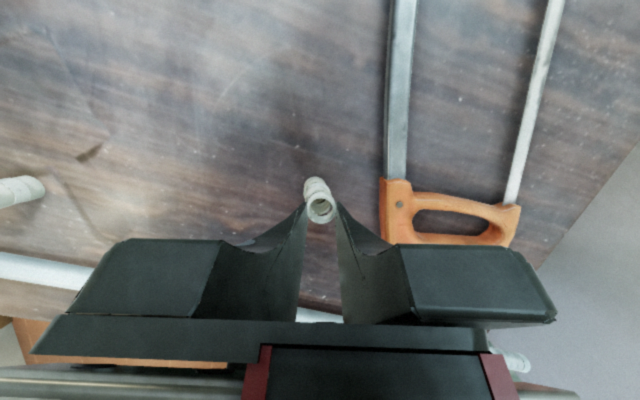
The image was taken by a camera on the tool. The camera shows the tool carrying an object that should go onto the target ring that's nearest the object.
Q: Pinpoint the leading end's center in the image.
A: (321, 205)

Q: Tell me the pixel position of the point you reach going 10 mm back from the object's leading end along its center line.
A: (320, 209)

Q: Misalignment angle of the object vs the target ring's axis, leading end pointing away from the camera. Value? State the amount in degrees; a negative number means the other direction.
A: 4

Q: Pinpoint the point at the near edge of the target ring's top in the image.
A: (317, 189)

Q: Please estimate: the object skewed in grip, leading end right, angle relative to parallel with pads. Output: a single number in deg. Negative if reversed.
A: 0

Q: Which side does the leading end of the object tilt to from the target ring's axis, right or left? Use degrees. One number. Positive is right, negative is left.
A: 4

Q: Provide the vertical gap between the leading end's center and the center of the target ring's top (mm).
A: 5

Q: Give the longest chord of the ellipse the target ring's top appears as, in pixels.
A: 27

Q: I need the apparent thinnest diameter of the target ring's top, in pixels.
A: 25

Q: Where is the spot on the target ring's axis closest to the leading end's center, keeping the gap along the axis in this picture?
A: (319, 204)

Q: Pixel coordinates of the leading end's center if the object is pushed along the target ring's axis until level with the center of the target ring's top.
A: (321, 202)

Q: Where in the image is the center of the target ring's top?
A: (318, 202)

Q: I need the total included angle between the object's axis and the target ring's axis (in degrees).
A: 6
